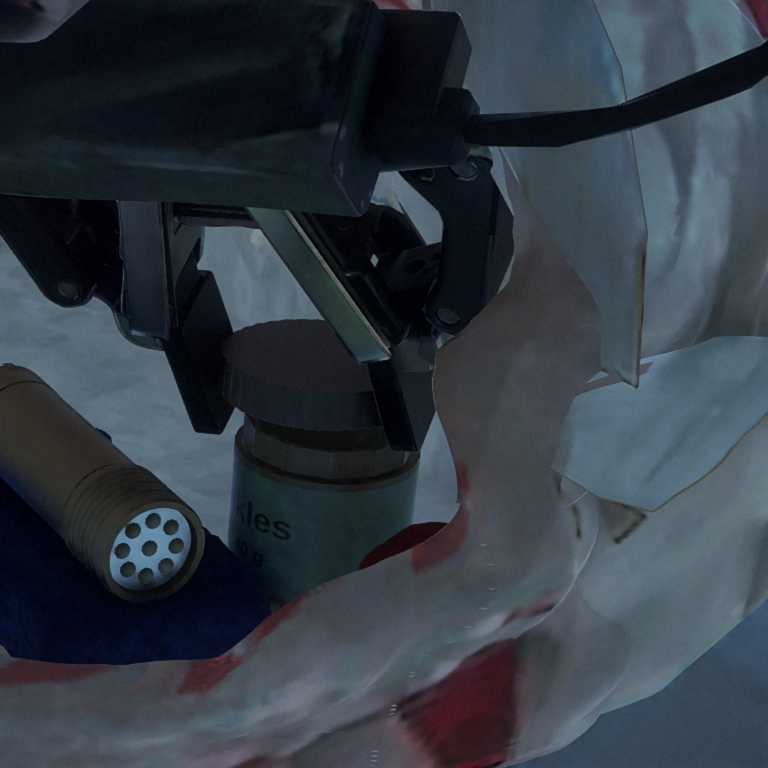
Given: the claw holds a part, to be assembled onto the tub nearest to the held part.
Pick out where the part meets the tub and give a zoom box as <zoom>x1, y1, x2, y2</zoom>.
<zoom>110, 210, 460, 560</zoom>
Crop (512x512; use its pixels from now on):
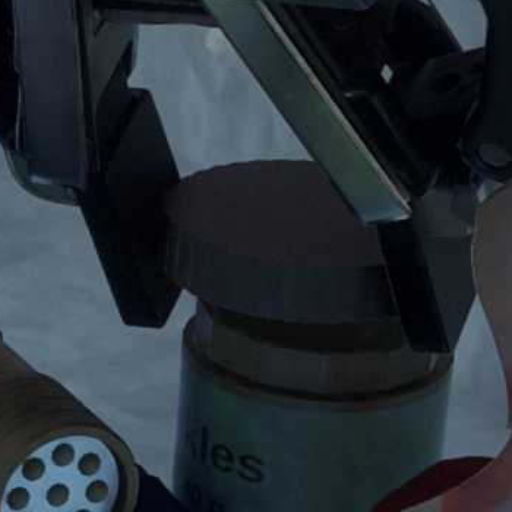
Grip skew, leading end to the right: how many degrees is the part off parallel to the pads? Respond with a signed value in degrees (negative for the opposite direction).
-9
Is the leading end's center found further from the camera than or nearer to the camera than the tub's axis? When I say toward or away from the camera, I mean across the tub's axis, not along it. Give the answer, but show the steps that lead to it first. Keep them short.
Leading end at [302, 265], tub at [322, 302]
Gap along the axis ≈ 8.4 mm
Pushed straight on, it lands at [298, 311]
Its miss has a component of 10.9 px nearer to the camera
Scale that way ≈ 2.32 px/mm
Offset = 10.9 / 2.32 = 4.7 mm
Final answer: nearer
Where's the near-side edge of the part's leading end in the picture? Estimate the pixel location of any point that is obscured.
[297, 322]
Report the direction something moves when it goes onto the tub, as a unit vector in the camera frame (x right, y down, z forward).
[-0.09, 0.92, 0.38]
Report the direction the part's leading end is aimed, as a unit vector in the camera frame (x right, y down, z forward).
[-0.09, 0.92, 0.38]
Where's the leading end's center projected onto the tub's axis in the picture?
[326, 257]
